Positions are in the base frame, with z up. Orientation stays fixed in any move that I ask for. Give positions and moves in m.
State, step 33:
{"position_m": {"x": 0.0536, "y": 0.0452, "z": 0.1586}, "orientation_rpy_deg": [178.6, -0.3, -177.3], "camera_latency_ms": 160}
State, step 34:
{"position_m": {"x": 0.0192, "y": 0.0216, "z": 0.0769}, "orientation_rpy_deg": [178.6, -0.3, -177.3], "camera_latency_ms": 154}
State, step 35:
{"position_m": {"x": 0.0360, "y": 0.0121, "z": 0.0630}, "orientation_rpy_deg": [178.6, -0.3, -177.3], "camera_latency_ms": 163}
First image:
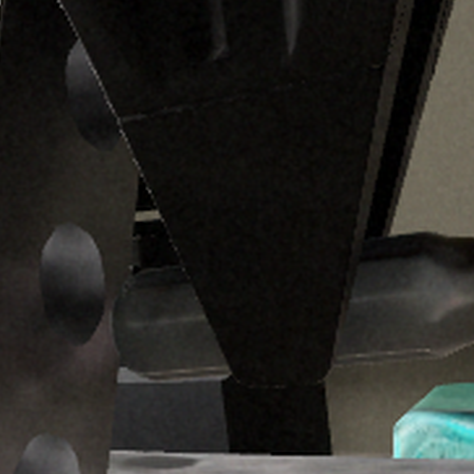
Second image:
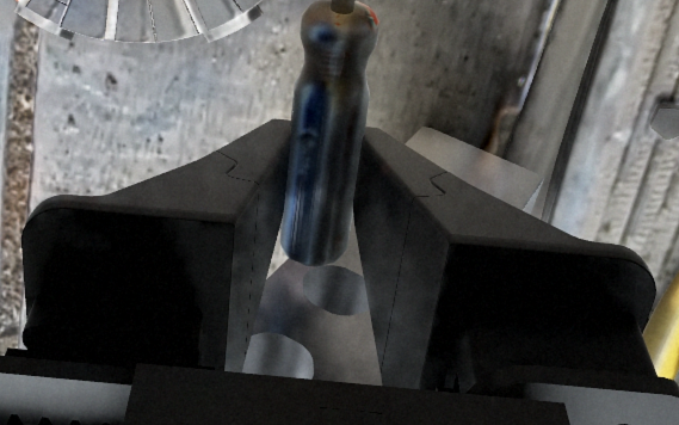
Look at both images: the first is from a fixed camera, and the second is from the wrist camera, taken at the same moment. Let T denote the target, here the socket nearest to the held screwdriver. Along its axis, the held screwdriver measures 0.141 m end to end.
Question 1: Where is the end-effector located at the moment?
{"x": 0.0360, "y": 0.0121, "z": 0.0630}
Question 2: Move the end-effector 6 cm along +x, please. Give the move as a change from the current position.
{"x": 0.0600, "y": 0.0000, "z": 0.0000}
